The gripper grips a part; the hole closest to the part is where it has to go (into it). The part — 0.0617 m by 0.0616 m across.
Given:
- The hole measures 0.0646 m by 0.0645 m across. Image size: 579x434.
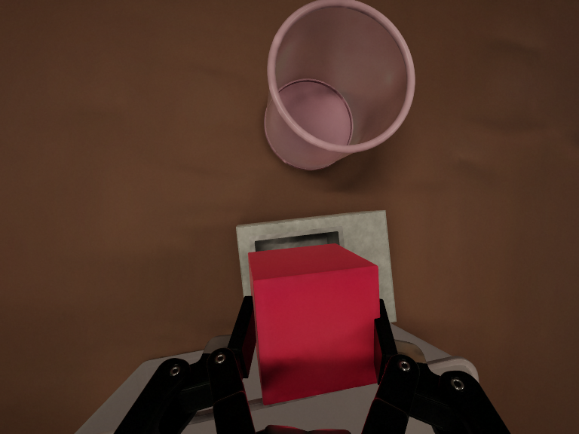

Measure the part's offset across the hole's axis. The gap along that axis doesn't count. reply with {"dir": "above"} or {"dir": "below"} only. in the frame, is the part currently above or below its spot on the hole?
{"dir": "below"}
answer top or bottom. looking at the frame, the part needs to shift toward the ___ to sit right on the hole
top
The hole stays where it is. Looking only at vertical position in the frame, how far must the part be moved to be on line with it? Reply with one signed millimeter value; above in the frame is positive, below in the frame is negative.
+5 mm
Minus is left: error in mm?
-7 mm
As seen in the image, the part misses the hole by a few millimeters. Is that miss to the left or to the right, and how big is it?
To the left, 7 mm
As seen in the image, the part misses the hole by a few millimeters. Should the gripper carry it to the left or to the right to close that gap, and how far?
To the right, 7 mm
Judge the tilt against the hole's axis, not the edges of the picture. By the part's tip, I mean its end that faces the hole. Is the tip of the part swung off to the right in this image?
No.
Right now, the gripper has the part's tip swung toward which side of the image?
Left
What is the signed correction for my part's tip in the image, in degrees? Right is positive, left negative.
2.0°
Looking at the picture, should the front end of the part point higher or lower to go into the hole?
lower
